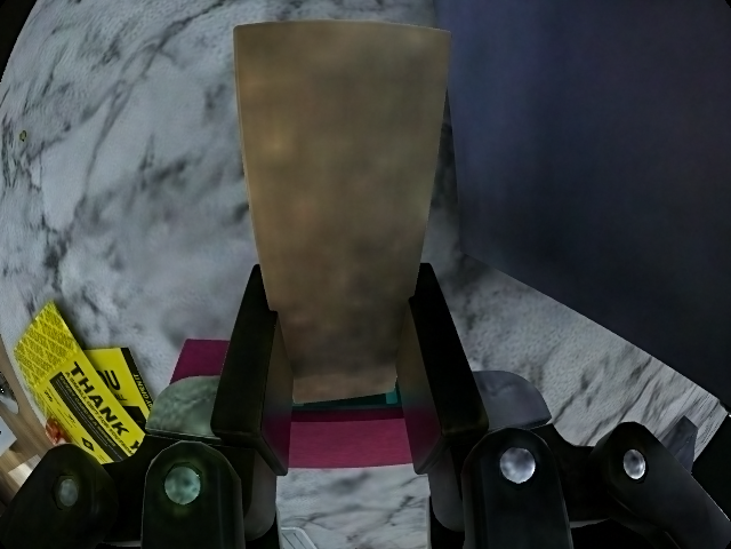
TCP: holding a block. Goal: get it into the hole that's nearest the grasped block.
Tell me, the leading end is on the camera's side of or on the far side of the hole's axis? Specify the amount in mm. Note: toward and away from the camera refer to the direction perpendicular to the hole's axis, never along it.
camera's side, 2 mm
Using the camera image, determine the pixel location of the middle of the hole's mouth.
(342, 377)
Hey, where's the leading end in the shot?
(340, 375)
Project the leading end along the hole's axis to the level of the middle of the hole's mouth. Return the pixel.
(341, 383)
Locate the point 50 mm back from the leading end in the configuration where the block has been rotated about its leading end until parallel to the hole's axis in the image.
(331, 192)
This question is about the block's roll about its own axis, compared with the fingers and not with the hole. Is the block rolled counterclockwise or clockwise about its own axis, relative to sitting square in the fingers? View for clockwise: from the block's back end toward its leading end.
counterclockwise
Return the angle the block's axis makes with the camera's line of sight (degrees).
32.7°
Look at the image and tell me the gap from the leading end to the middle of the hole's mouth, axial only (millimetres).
4 mm
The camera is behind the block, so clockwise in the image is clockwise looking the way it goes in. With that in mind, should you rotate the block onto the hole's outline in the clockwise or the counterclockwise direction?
Rotate it in the clockwise direction.
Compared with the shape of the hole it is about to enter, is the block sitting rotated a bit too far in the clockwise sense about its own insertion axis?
No
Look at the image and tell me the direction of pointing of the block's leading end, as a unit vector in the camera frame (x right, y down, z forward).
[-0.04, 0.78, 0.63]
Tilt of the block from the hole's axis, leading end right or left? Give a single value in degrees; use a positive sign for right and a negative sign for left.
-1.1
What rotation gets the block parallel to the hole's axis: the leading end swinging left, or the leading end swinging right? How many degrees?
right, 1.1°
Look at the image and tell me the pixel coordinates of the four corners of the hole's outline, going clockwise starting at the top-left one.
(294, 353), (390, 350), (397, 403), (289, 406)
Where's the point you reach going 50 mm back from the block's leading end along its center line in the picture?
(337, 194)
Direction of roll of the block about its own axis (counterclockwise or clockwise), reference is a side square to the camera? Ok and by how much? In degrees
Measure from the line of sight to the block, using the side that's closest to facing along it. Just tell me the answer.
counterclockwise, 6.1°
